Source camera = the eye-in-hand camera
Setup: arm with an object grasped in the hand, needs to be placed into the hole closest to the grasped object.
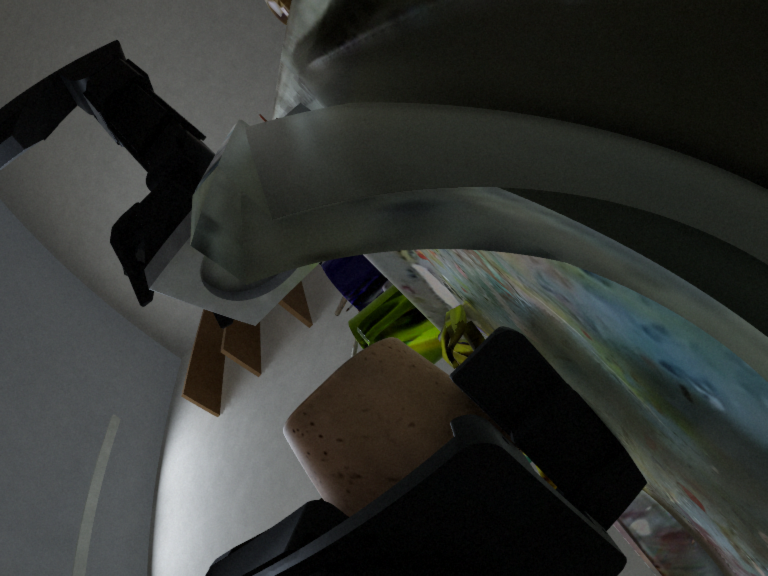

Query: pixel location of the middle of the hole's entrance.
[257, 259]
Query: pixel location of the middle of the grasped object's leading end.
[341, 385]
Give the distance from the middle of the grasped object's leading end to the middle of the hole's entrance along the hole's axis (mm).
118.5
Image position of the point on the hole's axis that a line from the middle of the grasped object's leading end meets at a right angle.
[345, 393]
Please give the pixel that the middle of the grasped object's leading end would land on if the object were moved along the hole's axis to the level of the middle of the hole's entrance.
[249, 243]
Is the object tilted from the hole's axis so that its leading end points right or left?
left
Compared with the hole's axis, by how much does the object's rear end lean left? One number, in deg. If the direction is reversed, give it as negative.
-6
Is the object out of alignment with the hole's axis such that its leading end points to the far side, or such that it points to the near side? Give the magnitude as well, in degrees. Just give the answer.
6 degrees to the near side
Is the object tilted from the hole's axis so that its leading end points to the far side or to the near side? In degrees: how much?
6 degrees to the near side
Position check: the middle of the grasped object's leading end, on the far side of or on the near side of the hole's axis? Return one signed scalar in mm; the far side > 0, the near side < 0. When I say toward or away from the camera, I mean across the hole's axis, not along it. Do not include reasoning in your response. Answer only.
-18.0
